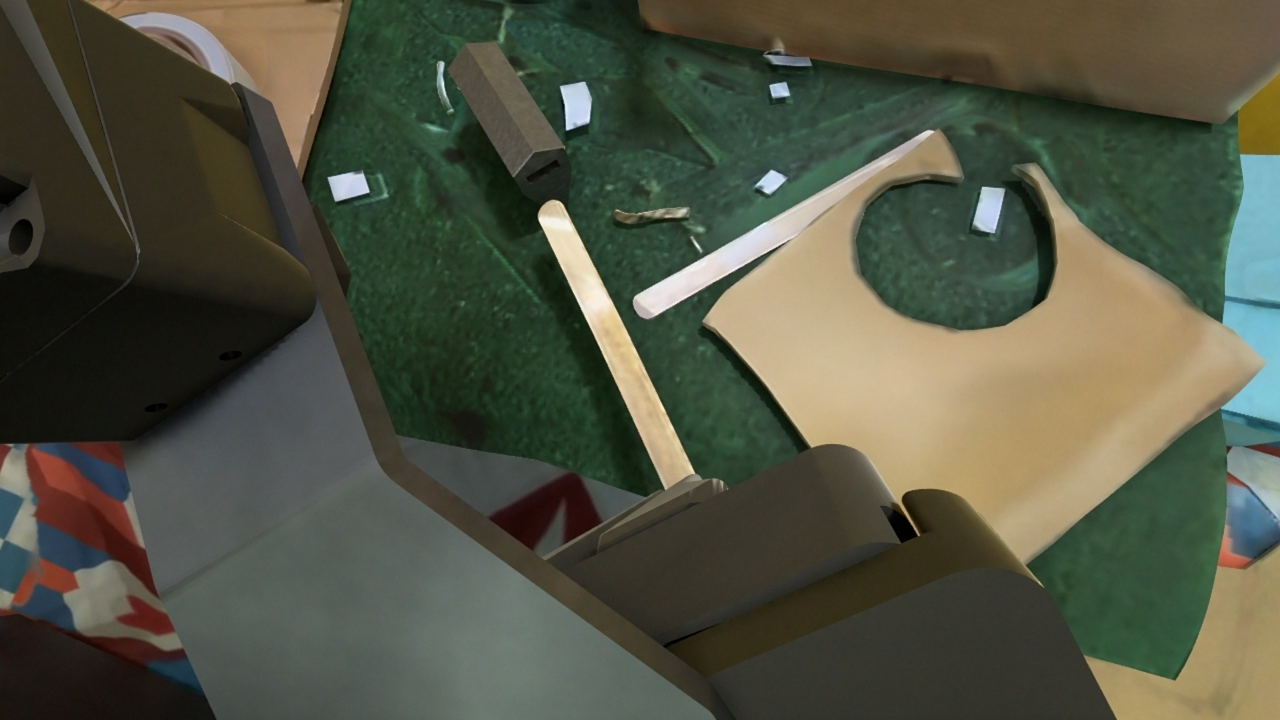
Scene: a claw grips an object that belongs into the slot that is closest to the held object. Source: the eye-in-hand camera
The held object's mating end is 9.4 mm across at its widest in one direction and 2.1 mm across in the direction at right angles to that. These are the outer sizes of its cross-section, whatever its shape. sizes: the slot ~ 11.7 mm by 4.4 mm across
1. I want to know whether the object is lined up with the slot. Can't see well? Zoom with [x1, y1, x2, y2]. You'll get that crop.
[430, 110, 630, 310]
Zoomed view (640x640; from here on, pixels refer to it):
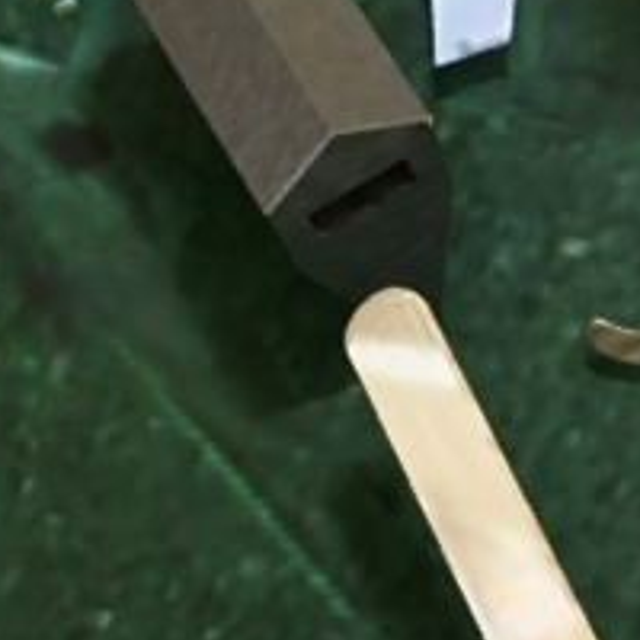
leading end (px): [374, 302]
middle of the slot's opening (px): [363, 198]
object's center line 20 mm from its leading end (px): [451, 465]
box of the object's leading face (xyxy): [341, 276, 408, 328]
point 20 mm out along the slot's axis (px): [458, 347]
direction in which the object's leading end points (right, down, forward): [-0.42, -0.86, 0.30]
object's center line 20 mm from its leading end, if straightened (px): [471, 457]
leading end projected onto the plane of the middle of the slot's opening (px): [326, 225]
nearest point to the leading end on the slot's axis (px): [412, 274]
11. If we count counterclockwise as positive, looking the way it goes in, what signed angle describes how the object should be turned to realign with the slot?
-23°
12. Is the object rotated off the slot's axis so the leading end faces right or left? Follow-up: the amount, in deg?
6° right
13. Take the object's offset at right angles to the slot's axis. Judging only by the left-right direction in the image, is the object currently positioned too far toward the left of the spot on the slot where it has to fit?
Yes
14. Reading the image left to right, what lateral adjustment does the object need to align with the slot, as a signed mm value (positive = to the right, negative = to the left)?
+5 mm
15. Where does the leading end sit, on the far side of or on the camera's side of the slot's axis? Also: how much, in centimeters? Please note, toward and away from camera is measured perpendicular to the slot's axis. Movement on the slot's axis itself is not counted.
0.1 cm to the far side
